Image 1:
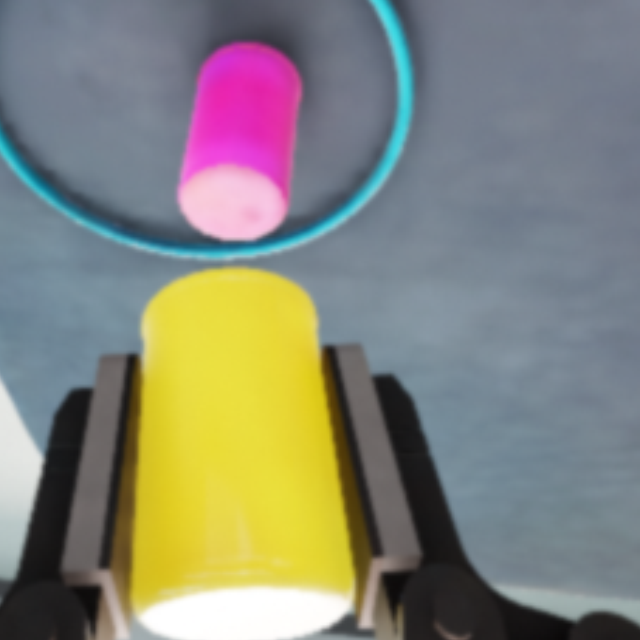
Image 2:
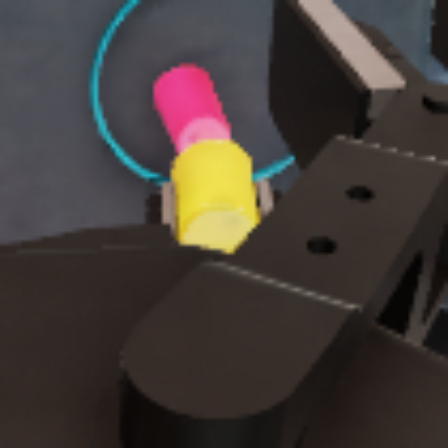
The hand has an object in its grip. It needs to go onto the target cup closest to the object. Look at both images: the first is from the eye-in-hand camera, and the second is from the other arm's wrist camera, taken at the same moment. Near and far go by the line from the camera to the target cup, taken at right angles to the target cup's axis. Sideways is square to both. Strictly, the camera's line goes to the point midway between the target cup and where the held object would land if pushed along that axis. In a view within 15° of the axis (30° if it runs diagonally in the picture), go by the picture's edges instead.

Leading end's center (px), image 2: x=211, y=172
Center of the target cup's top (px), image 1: x=232, y=206
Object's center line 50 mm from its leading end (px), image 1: x=244, y=606
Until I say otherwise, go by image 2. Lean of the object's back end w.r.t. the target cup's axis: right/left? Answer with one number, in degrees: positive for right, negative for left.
-7.9
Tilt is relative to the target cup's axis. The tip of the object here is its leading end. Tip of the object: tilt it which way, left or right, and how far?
7.9° to the left
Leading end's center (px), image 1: x=229, y=323
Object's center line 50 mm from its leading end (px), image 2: x=218, y=234
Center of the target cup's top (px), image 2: x=203, y=141
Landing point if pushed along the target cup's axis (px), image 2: x=197, y=138
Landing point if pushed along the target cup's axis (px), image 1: x=243, y=213
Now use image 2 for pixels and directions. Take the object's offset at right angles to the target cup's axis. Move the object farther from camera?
Yes
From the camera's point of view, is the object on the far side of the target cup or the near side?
The near side
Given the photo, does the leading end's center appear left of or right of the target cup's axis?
Left
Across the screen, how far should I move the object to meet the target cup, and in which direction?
1.9 mm to the right
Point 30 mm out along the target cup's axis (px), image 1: x=218, y=304
